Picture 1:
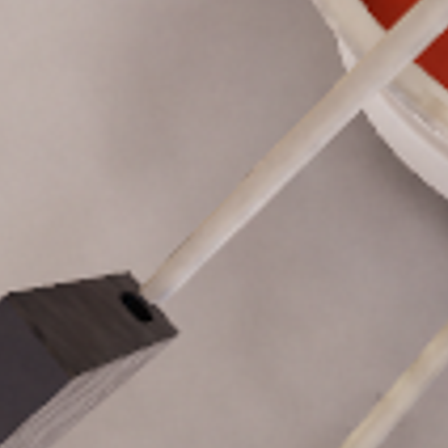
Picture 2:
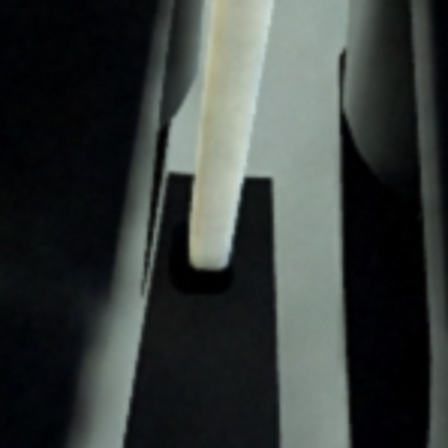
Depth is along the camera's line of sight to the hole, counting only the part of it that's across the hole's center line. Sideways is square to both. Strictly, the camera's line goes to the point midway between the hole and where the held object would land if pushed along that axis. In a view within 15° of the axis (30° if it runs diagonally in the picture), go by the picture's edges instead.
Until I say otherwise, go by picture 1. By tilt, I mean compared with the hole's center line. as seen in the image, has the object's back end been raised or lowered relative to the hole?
it's been raised.
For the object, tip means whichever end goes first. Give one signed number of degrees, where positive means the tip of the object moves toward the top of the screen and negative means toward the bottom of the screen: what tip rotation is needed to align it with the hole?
4
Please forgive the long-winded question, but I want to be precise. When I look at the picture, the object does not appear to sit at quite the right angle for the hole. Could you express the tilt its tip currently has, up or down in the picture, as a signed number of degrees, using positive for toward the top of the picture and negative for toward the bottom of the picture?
-4°
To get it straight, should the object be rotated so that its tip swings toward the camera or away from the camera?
Toward the camera
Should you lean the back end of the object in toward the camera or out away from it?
away
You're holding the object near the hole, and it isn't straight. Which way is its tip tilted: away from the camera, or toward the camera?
away
